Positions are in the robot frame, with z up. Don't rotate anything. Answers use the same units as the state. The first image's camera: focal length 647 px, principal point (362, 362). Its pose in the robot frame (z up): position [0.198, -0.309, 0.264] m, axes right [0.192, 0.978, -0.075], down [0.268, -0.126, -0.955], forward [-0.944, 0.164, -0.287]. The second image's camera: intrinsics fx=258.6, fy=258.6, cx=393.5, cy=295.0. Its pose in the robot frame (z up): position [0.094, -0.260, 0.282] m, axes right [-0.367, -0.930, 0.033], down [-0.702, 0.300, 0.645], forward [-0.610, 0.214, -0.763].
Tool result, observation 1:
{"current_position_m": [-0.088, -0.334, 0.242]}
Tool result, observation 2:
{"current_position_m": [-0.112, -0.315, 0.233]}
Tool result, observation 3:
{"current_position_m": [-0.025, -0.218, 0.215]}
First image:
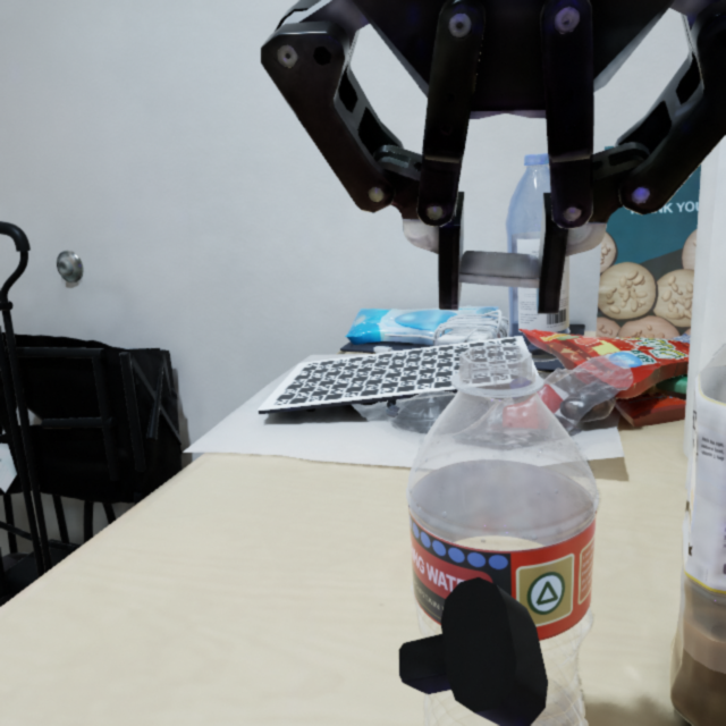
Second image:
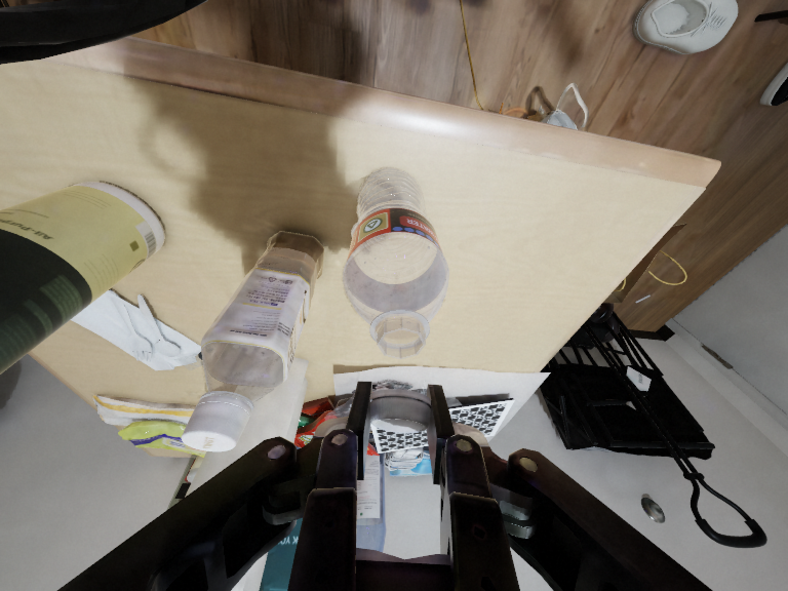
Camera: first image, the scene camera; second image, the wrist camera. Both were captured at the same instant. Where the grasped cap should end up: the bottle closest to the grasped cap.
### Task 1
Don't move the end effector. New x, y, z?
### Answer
[-0.025, -0.218, 0.215]

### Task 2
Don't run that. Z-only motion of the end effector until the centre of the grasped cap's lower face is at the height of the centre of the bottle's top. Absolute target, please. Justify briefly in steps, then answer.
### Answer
Now at [-0.025, -0.218, 0.215]
Move by [0.000, 0.000, -0.020]
x: -0.025 + 0.000 = -0.025
y: -0.218 + 0.000 = -0.218
z: 0.215 - 0.020 = 0.195
Final answer: [-0.025, -0.218, 0.195]
